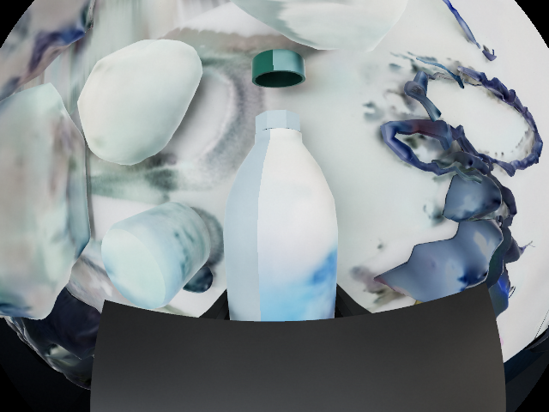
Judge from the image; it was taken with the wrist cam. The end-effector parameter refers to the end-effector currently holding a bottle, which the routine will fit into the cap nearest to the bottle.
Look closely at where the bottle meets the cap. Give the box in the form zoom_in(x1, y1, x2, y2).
zoom_in(140, 30, 380, 270)
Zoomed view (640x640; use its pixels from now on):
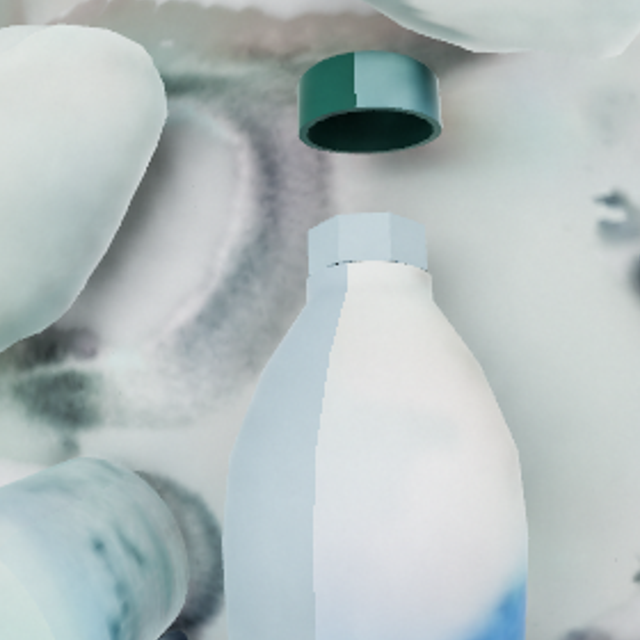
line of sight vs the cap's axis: 70°
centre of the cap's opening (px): [370, 133]
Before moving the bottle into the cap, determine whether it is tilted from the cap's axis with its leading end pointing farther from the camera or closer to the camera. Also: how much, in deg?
farther, 12°
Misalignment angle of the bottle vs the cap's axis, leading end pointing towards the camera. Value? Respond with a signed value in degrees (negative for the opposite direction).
-12
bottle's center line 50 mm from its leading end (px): [373, 444]
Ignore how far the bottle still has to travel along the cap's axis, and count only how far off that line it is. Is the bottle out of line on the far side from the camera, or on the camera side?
On the far side from the camera, 3.0 mm.
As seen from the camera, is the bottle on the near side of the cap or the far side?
far
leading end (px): [367, 235]
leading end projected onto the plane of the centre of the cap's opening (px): [363, 137]
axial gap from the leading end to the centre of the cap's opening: 25.3 mm
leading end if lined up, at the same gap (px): [375, 232]
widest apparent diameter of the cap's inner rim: 127 px
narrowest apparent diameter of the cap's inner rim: 42 px
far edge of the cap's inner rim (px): [370, 152]
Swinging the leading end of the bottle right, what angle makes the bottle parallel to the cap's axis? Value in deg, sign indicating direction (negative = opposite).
-1
